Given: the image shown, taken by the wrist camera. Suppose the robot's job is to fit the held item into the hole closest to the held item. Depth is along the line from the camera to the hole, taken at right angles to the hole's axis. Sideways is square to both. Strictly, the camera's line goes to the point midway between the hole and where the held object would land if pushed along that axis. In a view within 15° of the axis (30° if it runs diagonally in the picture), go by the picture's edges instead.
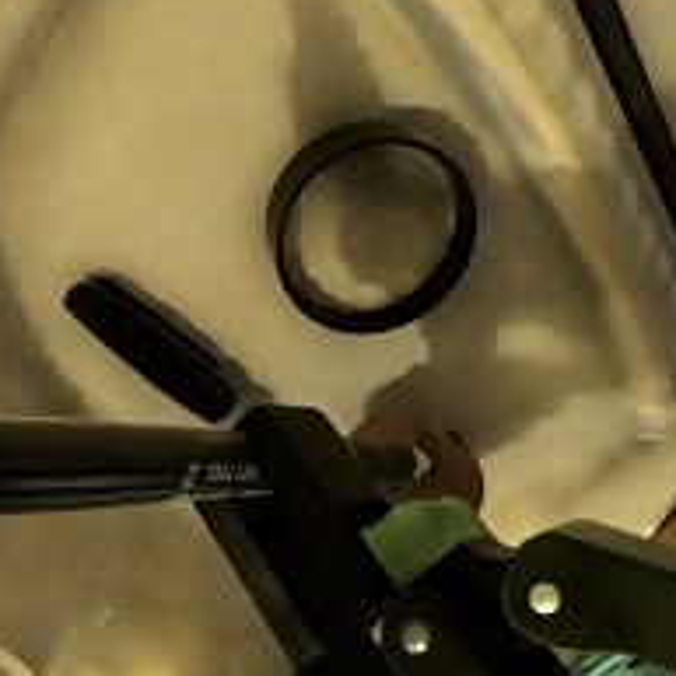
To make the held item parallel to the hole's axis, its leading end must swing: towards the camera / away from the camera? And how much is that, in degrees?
6° towards
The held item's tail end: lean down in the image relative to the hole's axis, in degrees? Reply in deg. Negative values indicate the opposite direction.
11
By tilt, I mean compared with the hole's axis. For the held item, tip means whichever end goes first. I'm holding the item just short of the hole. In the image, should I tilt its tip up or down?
Down
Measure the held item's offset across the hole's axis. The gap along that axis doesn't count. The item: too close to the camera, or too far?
Too close
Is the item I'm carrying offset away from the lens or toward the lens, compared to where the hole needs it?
It's offset toward the lens.
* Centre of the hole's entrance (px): [387, 463]
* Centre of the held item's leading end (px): [425, 463]
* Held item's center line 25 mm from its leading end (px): [385, 463]
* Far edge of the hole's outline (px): [363, 449]
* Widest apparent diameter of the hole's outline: 63 px
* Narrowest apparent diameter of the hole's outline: 55 px
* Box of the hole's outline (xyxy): [359, 433, 416, 493]
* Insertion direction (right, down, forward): [0.38, 0.29, 0.88]
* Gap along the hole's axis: 3 mm
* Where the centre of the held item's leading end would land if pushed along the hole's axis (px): [429, 465]
